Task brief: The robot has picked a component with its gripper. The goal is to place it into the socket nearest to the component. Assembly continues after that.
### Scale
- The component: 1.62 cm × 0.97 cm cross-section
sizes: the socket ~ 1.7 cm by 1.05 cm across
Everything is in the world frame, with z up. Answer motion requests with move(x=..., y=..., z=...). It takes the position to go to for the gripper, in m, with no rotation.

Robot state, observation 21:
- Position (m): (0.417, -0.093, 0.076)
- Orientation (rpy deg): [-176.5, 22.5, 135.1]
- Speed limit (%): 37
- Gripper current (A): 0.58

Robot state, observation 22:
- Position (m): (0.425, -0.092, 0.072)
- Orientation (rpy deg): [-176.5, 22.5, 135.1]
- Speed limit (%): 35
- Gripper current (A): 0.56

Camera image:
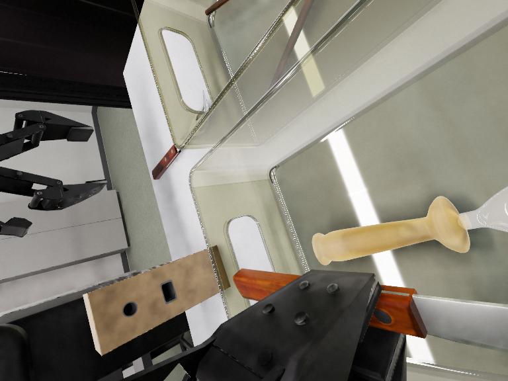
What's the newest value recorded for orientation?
[-176.5, 22.5, 135.1]
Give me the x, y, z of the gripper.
(0.425, -0.092, 0.072)
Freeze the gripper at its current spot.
move(x=0.425, y=-0.092, z=0.072)
